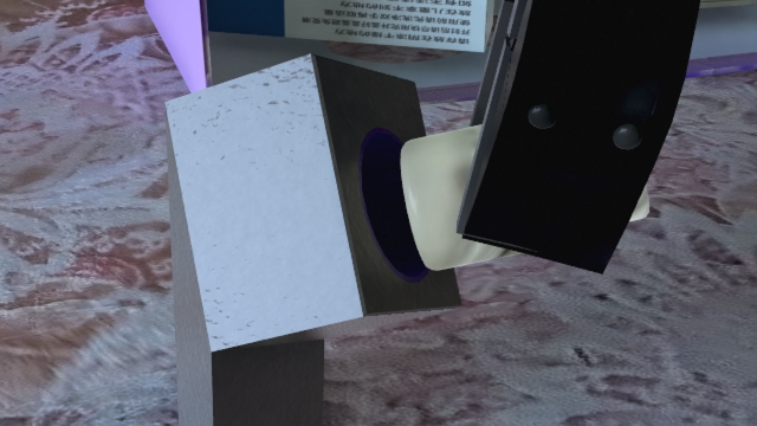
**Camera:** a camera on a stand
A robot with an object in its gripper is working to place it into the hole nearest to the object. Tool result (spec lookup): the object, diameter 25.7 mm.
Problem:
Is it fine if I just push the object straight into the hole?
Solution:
Not yet. Swing the object's tail end 3 degrees toward the top of the picture and 16 degrees toward the viewer, pivoting on its leading end. Shift the object 1.3 mm toward the top of the picture and 1.3 mm away from the viewer. Then guide it straight in.
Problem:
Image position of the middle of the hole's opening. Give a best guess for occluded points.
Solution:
(397, 204)
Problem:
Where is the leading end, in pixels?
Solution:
(414, 207)
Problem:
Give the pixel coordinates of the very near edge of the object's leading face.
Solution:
(405, 210)
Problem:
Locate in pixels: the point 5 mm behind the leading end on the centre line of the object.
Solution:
(439, 202)
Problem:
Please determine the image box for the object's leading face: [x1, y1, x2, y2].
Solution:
[398, 143, 429, 271]
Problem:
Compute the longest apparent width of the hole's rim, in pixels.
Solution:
149
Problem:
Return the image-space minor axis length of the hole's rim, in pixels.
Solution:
61
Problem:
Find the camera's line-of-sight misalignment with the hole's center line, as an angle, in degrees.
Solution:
66
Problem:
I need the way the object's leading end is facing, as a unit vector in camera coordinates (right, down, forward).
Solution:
[-0.97, 0.20, 0.16]
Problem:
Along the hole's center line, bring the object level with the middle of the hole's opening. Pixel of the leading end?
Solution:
(397, 211)
